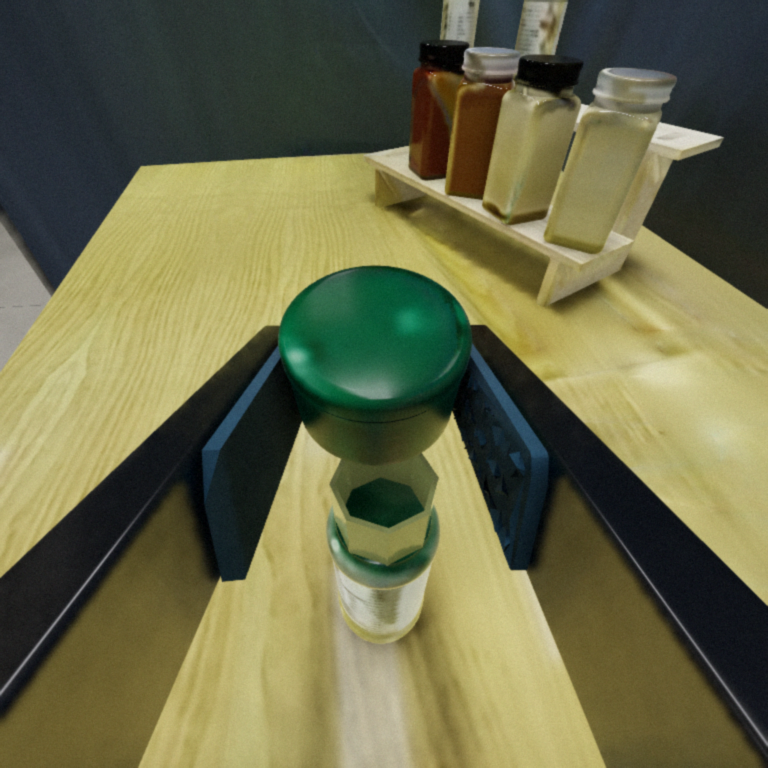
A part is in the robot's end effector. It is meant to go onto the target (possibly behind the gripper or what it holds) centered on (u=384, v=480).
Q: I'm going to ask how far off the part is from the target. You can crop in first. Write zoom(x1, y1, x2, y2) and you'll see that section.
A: zoom(220, 230, 570, 580)
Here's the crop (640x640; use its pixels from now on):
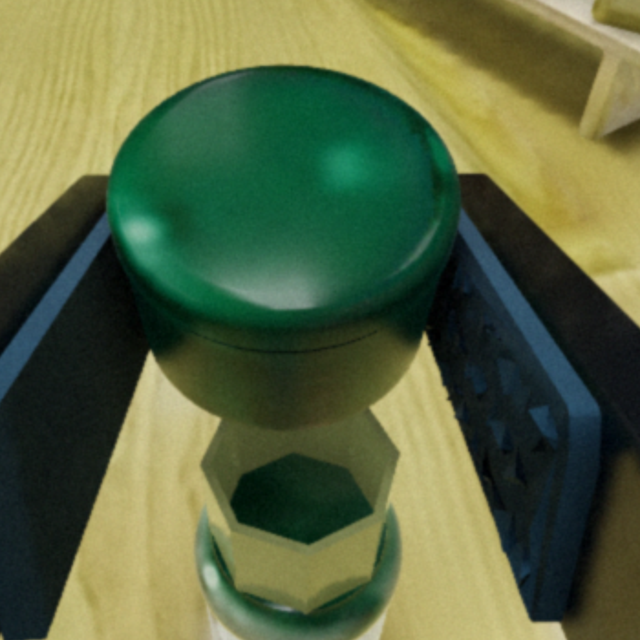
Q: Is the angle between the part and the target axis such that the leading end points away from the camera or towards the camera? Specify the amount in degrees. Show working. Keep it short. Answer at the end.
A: If it were straight, the part would be seen about 43° from end-on
It's seen about 34° from end-on
Its upper end leans 43 - 34 = 9° towards the camera, so its leading end points away from the camera
Answer: away, 9 degrees
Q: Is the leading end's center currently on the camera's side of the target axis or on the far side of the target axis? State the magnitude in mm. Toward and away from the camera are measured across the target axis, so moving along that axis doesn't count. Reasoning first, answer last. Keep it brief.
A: Leading end at x=285, y=303, target at x=301, y=457
Gap along the axis ≈ 27.1 mm
Pushed straight on, it lands at x=285, y=426
Its miss has a component of 31.4 px away from the camera
Scale that way ≈ 5.88 px/mm
Offset = 31.4 / 5.88 = 5.3 mm
Answer: far side, 5.3 mm
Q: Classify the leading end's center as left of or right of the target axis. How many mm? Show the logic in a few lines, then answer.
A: Leading end at x=285, y=303, target at x=301, y=457
Gap along the axis ≈ 27.1 mm
Pushed straight on, it lands at x=285, y=426
Its miss has a component of 16.4 px left
Scale that way ≈ 6.78 px/mm
Offset = 16.4 / 6.78 = 2.4 mm
Answer: left, 2.4 mm
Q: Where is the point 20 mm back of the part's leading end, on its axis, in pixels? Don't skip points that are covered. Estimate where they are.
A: x=284, y=192
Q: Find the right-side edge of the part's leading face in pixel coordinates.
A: x=424, y=304
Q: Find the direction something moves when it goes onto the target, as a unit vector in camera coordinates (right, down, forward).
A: [-0.01, 0.70, 0.71]
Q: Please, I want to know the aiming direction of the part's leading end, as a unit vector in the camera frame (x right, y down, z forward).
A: [-0.01, 0.58, 0.81]
